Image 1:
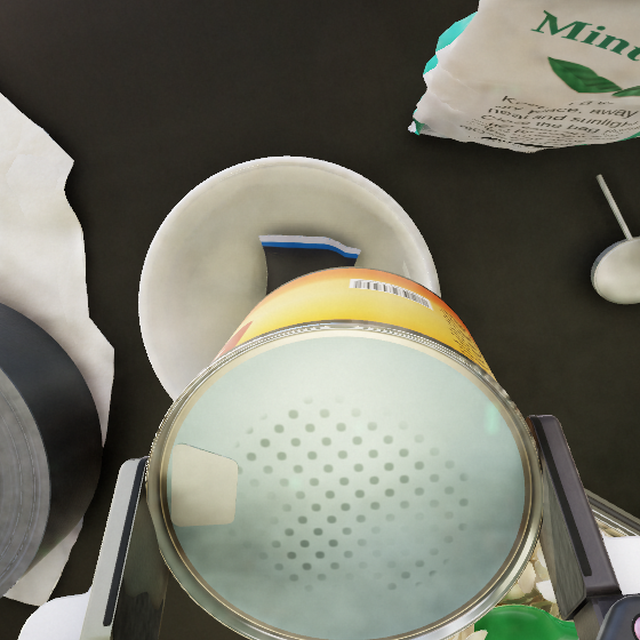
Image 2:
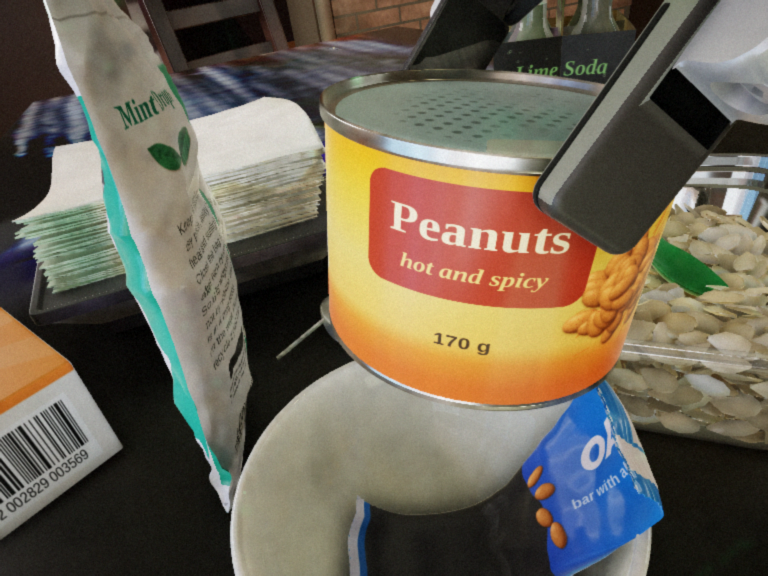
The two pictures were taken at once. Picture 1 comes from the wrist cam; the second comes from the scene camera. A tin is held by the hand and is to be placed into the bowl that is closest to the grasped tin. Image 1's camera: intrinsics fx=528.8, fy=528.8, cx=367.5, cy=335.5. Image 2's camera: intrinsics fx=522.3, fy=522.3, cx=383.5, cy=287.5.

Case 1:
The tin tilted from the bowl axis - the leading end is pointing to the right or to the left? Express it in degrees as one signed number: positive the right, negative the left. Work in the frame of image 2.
-10
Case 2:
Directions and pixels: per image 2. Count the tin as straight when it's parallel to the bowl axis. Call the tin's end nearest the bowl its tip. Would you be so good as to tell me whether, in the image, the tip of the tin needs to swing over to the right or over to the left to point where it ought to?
It needs to swing 10° over to the right.
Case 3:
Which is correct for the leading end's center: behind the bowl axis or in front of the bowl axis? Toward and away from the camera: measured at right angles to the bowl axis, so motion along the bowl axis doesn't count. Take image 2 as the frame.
behind
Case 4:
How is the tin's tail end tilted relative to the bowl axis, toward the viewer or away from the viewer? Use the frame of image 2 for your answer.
away
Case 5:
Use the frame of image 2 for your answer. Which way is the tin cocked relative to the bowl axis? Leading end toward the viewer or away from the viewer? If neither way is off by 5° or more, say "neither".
neither
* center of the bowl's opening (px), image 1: (289, 314)
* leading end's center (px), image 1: (353, 395)
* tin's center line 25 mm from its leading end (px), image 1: (350, 433)
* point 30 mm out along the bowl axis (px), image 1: (275, 324)
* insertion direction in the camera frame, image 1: [0.01, -0.15, 0.99]
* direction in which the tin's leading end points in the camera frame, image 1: [0.00, -0.32, 0.95]
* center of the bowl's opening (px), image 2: (429, 471)
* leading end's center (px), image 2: (471, 308)
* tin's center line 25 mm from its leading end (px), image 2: (482, 232)
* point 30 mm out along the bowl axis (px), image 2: (419, 397)
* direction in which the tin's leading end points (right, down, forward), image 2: [-0.04, 0.85, 0.53]
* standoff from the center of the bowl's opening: 35.2 mm
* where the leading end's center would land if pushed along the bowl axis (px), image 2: (475, 393)
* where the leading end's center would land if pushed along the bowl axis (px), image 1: (356, 371)
